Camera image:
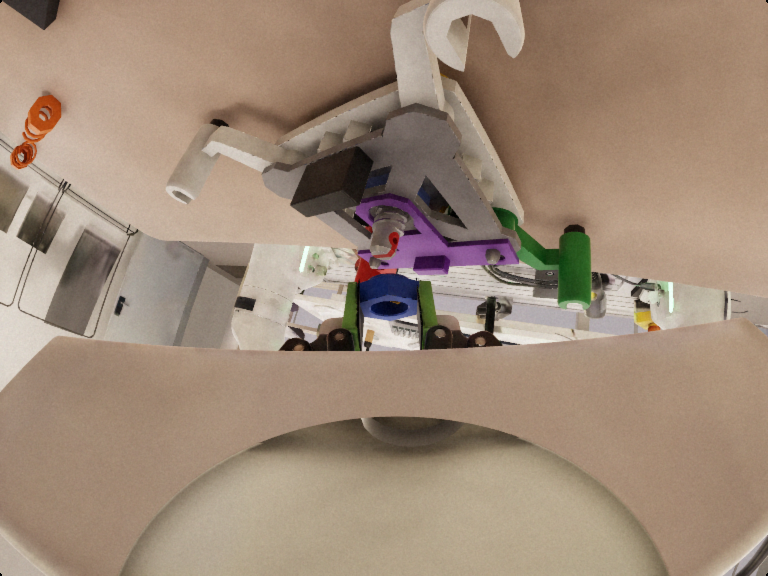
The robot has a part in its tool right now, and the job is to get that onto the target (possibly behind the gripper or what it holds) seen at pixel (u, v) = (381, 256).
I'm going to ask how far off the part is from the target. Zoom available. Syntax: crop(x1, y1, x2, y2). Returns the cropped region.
crop(340, 240, 440, 340)
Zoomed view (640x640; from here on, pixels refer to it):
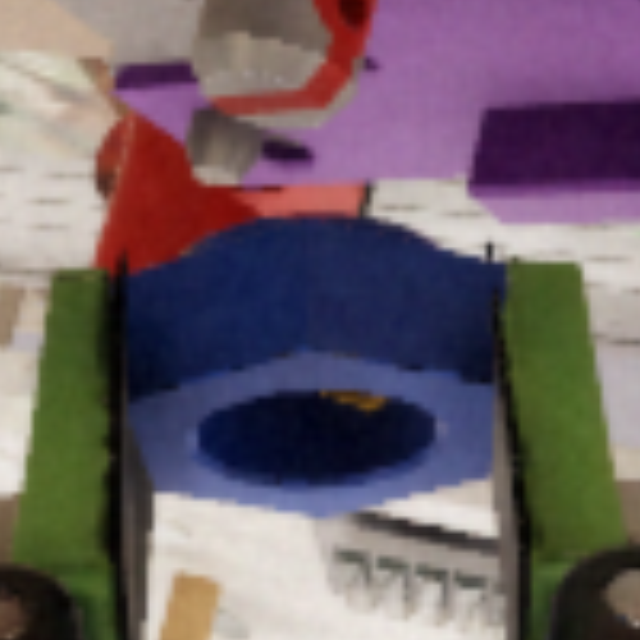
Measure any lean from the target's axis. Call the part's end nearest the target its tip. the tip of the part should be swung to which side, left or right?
right
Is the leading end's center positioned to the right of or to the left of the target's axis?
right
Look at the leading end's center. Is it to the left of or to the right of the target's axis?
right
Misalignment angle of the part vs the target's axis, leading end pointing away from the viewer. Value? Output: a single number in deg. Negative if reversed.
9.9
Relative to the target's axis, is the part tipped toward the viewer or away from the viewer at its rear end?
toward
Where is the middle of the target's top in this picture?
(264, 103)
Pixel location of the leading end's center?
(311, 279)
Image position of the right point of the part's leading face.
(462, 284)
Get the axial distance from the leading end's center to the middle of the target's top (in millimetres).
15.4
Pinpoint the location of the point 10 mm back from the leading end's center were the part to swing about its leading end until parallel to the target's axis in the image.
(286, 383)
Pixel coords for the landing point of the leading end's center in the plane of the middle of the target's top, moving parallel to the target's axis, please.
(348, 126)
